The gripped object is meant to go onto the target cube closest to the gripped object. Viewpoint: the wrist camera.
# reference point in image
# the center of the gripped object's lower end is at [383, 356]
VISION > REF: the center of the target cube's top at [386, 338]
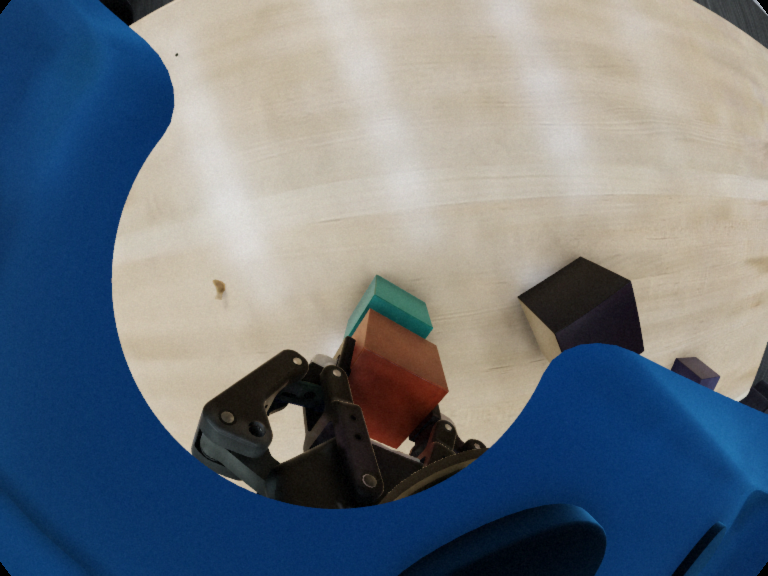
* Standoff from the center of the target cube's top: 5.8 mm
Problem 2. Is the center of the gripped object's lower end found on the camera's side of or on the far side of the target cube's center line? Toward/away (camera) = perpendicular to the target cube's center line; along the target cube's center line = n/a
Far side
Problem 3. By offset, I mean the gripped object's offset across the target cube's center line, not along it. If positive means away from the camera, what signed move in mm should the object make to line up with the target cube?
-10.2 mm
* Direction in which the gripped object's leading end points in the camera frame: [0.02, -0.32, 0.95]
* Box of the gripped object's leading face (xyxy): [332, 307, 437, 398]
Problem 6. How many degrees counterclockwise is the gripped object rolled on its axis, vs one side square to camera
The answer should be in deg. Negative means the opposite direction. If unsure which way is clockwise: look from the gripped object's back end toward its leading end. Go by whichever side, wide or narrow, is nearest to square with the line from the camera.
-29
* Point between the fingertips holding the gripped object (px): [383, 368]
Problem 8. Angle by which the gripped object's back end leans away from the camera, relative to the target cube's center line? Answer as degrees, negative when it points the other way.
0
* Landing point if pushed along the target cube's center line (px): [383, 352]
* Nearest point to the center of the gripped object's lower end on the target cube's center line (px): [386, 343]
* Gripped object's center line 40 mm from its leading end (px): [382, 393]
